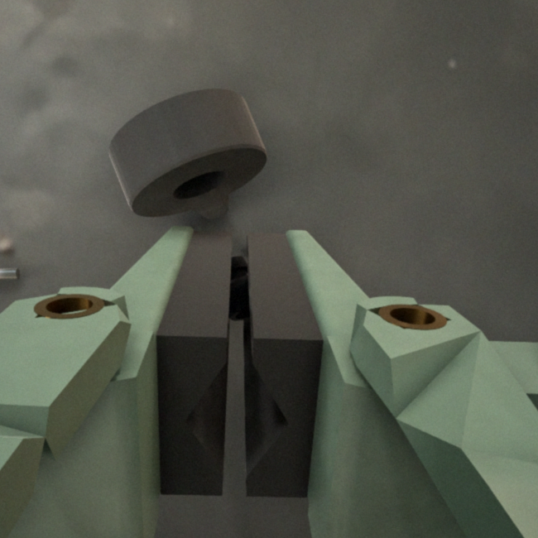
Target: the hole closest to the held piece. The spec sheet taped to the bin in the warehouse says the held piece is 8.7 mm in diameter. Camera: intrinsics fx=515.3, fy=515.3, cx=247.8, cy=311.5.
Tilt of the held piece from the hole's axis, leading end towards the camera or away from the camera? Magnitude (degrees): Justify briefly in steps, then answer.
If it were straight, the held piece would be seen about 81° from end-on
It's seen about 68° from end-on
Its rear end leans 81 - 68 = 13° towards the camera, so its leading end points away from the camera
Final answer: away, 13 deg
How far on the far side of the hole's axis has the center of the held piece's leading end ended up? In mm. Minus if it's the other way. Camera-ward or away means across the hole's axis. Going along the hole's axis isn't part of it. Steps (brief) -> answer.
Leading end at [231, 260], hole at [200, 185]
Gap along the axis ≈ 16.7 mm
Pushed straight in, it lands at [200, 183]
Its miss has a component of 2.5 px towards the camera
Scale that way ≈ 1.59 px/mm
Offset = 2.5 / 1.59 = 1.6 mm
Final answer: -1.6
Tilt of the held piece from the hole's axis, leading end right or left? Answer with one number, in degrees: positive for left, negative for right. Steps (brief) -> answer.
Leading end at [231, 260]
10 mm back along its center line: [247, 306]
If it were straight, that would be at [250, 307]
The difference has a component of 2.7 px left
At about 5.15 px/mm, that's 2.7 / 5.15 = 0.5 mm
Its rear end leans asin(0.5 / 10) = 3° that way, so its leading end points right
Final answer: -3
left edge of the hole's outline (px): [172, 196]
